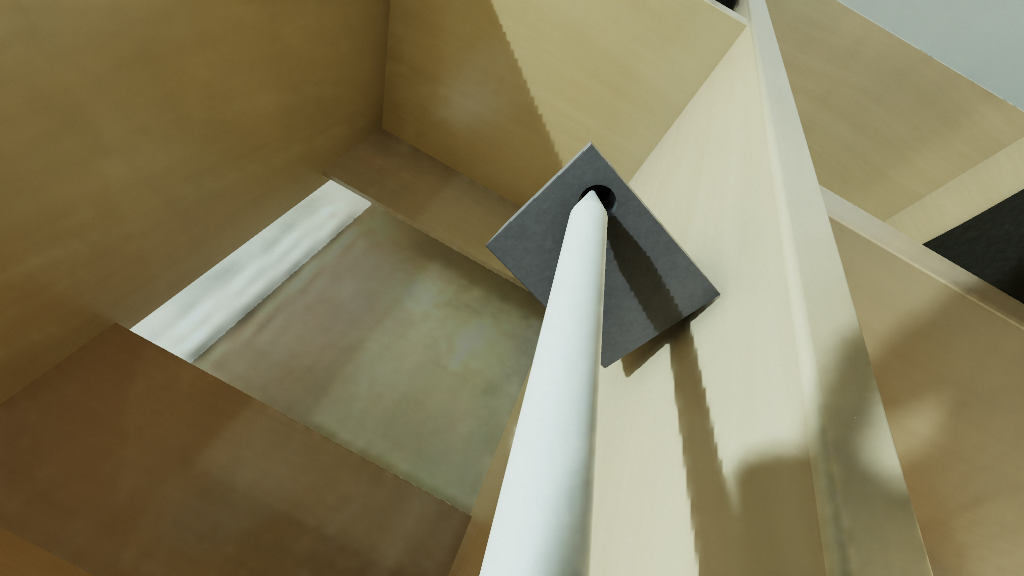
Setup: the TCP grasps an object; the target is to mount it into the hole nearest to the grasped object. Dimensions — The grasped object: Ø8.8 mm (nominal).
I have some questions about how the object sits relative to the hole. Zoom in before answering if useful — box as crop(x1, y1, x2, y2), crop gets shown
crop(540, 150, 660, 270)
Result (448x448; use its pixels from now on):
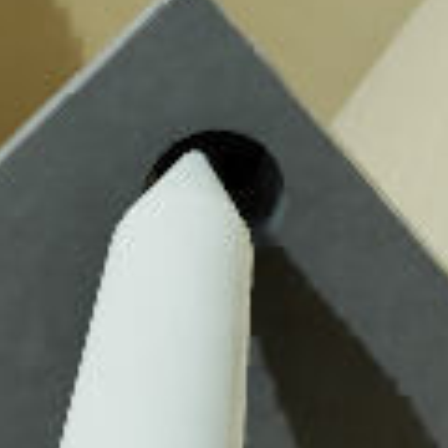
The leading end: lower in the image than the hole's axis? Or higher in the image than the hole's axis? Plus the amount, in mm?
Higher, 3 mm
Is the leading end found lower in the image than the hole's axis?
No
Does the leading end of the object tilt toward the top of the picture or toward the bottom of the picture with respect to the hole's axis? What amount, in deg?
Up, 12 degrees
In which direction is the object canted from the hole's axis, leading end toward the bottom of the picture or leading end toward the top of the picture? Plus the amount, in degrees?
Up, 12 degrees
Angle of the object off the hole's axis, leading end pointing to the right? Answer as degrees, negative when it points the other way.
2
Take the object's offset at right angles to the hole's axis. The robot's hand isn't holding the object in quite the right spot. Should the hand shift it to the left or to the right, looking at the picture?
It should shift it to the right.
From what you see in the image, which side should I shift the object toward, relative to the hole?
The right
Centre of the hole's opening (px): (213, 202)
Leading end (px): (194, 160)
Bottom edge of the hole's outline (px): (207, 272)
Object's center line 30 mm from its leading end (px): (166, 349)
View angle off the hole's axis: 10 degrees
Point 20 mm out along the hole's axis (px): (219, 260)
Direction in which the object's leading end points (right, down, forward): [0.22, -0.56, 0.80]
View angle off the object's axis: 20 degrees
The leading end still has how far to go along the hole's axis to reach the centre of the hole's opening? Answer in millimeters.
Unclear when looking along the axis: about 0 to 11 mm. A look from the side would help.
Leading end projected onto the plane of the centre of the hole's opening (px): (194, 158)
